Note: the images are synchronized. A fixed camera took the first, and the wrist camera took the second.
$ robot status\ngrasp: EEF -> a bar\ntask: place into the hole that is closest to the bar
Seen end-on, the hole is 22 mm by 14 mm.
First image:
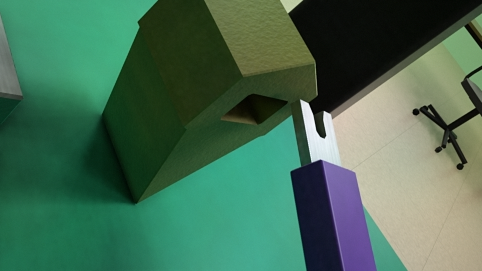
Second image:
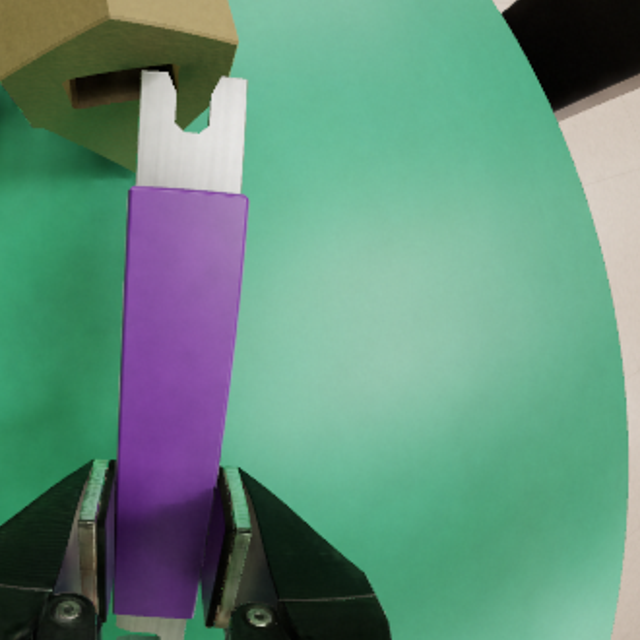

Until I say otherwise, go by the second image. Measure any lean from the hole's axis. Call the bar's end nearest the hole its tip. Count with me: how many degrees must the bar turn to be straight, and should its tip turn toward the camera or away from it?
12 degrees, away from the camera.
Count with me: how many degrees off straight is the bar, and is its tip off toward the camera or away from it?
12 degrees, toward the camera.
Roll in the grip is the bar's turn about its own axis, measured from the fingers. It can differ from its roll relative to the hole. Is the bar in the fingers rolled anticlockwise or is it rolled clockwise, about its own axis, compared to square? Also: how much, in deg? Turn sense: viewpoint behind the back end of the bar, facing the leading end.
0 degrees
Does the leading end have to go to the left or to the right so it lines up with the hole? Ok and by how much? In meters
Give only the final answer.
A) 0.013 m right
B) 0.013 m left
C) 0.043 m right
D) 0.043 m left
B
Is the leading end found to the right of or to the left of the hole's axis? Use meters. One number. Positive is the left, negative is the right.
-0.013
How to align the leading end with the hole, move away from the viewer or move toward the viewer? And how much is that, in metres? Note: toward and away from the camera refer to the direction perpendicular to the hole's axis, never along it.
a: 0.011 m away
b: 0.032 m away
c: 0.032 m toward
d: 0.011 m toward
a
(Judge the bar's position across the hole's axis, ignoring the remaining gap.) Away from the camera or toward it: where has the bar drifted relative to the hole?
Toward it
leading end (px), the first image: (310, 108)
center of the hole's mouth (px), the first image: (255, 110)
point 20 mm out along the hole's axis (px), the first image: (283, 164)
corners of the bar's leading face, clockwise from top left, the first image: (289, 103), (299, 98), (331, 113), (321, 118)
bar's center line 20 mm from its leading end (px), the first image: (322, 167)
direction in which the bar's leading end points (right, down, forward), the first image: [-0.12, -0.91, 0.40]
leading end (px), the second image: (194, 76)
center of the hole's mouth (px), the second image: (122, 86)
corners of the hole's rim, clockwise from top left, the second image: (60, 80), (179, 62), (177, 94), (73, 110)
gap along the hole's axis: 0.006 m
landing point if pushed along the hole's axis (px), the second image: (188, 50)
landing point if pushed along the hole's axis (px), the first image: (302, 94)
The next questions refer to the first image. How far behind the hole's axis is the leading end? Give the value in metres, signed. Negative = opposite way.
0.007
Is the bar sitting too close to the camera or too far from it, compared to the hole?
Too far
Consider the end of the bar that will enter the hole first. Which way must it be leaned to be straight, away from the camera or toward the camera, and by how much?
Toward the camera, 5°
